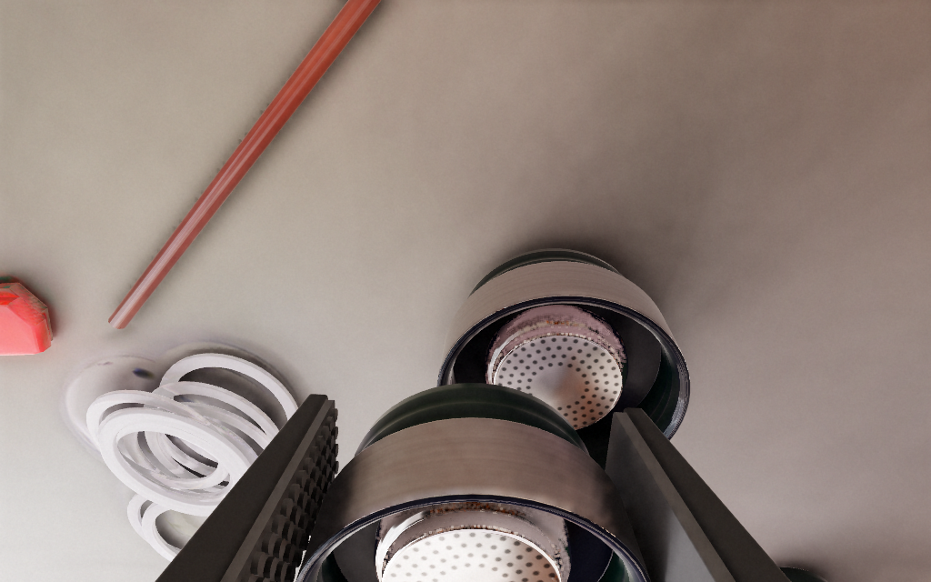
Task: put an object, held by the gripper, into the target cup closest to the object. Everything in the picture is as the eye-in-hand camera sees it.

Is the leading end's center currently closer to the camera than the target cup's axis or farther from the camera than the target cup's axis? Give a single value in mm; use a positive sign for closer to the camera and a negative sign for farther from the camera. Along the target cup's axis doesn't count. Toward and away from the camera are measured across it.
-9
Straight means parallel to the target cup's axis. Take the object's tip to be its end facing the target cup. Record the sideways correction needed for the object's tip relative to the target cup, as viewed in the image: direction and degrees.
Right, 4.1°
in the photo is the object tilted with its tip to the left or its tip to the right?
left
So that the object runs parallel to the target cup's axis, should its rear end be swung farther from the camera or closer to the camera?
farther
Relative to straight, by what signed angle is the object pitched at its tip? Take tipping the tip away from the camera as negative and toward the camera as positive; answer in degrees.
-4.9°
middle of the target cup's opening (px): [559, 403]
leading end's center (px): [471, 477]
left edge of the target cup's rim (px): [442, 404]
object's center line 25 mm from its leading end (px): [472, 568]
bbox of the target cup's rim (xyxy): [443, 302, 683, 483]
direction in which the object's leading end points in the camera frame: [0.01, -0.42, 0.91]
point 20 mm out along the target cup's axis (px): [568, 462]
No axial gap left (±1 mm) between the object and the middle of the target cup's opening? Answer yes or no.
no
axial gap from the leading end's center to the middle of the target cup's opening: 17 mm
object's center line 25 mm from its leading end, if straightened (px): [464, 574]
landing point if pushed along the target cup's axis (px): [475, 428]
